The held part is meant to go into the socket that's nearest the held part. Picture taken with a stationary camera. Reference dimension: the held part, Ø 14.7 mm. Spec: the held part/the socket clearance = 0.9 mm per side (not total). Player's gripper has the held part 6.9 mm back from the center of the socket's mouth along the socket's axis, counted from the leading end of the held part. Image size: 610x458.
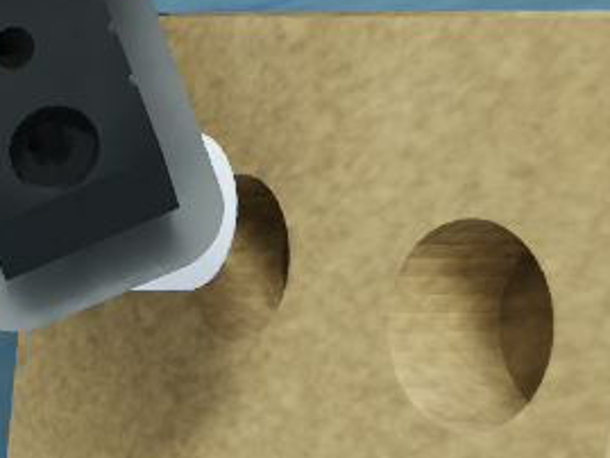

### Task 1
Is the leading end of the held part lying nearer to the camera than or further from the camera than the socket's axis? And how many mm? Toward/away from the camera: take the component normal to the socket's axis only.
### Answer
Nearer, 3.1 mm
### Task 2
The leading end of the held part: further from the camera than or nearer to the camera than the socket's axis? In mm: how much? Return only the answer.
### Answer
Nearer, 3.1 mm
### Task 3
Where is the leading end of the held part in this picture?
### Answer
(193, 211)
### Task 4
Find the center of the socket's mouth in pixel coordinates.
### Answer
(235, 258)
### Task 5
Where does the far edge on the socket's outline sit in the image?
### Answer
(187, 257)
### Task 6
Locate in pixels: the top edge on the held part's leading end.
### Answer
(195, 132)
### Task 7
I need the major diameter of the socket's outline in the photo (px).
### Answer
169 px
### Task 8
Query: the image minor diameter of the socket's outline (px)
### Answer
101 px
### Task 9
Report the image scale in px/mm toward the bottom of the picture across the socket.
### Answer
10.2
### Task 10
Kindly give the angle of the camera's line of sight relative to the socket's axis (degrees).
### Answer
55°
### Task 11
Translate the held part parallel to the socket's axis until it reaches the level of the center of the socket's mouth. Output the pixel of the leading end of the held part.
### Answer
(257, 212)
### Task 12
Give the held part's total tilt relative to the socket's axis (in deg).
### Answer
1°
